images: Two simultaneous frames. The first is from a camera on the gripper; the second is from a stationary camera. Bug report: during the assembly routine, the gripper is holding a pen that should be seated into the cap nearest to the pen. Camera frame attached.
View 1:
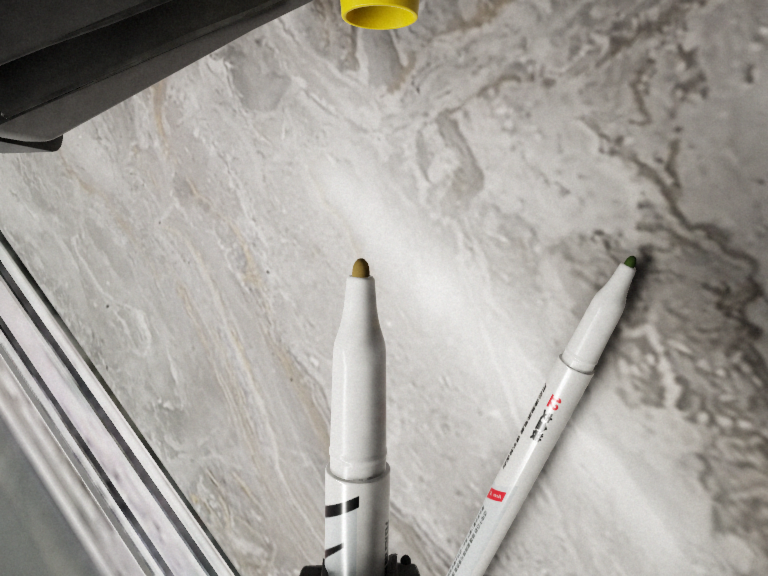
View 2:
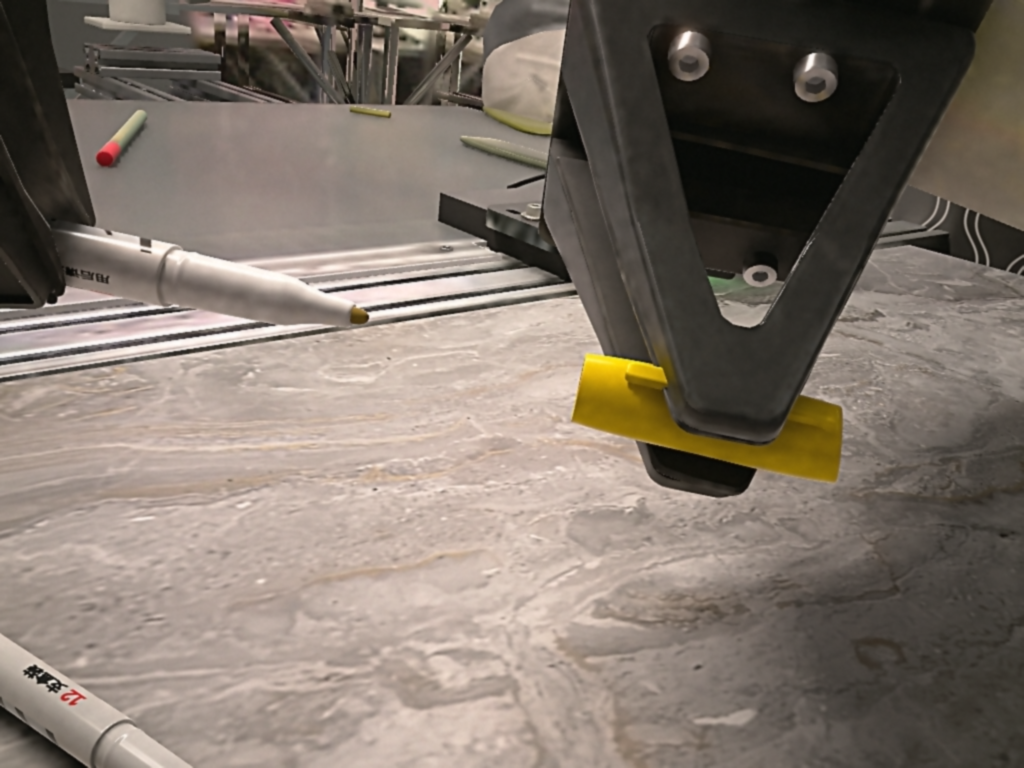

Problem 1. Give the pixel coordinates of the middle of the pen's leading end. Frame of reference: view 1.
(361, 257)
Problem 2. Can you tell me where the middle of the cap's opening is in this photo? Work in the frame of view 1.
(379, 17)
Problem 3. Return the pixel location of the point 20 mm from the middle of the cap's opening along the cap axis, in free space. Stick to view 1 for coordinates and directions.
(378, 161)
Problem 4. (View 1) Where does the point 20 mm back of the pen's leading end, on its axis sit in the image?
(359, 390)
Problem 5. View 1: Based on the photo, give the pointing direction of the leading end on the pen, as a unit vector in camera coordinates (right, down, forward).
[0.02, -0.99, -0.15]
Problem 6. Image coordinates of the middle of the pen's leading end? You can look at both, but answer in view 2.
(369, 318)
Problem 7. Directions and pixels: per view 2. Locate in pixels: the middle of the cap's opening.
(578, 387)
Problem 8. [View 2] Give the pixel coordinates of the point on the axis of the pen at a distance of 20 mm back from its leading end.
(246, 292)
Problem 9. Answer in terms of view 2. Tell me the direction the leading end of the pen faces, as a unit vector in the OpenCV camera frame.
[0.97, 0.21, -0.08]
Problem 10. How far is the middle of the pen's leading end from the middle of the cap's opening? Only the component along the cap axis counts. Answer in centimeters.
3.4 cm
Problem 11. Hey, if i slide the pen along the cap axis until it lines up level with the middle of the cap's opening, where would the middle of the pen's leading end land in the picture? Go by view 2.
(583, 365)
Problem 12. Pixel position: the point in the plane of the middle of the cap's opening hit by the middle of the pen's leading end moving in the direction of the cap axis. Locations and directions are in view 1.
(362, 11)
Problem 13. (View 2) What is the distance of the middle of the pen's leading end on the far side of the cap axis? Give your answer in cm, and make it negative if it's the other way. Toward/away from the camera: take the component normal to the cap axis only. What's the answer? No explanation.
-0.1
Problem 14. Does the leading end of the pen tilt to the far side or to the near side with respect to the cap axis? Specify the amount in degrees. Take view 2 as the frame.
1° to the near side
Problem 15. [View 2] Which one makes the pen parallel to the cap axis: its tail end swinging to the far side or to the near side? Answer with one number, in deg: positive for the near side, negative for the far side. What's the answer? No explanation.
1
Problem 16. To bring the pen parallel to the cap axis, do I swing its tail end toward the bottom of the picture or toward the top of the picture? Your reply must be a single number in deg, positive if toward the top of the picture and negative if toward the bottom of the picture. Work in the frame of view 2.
0
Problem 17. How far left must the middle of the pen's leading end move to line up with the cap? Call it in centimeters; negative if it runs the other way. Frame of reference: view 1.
-0.2
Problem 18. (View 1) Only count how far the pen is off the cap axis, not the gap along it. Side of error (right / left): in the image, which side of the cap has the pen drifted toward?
Left
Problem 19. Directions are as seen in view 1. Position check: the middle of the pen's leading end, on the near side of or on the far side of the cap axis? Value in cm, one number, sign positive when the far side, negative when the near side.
-0.3
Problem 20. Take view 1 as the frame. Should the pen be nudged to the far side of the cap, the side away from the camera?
Yes
